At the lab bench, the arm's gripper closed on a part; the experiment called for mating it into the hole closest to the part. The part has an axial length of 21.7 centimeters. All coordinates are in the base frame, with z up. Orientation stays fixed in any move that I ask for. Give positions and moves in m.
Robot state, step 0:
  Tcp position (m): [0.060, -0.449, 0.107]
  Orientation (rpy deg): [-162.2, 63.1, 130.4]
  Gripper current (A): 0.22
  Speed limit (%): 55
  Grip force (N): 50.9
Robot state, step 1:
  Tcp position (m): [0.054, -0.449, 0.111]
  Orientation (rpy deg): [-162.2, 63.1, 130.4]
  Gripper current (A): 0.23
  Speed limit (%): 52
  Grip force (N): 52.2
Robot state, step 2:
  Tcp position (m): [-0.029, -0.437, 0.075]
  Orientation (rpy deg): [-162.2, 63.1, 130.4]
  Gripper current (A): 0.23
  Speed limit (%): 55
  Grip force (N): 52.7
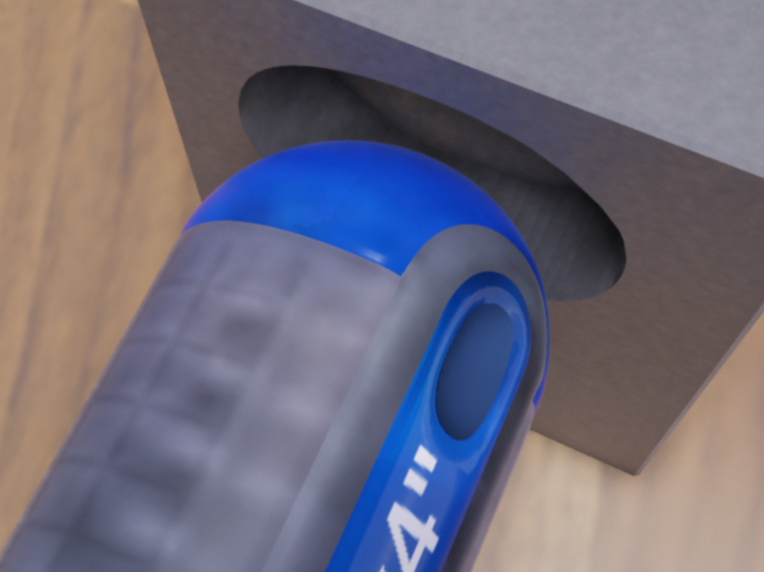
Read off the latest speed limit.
55%

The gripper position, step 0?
[0.060, -0.449, 0.107]
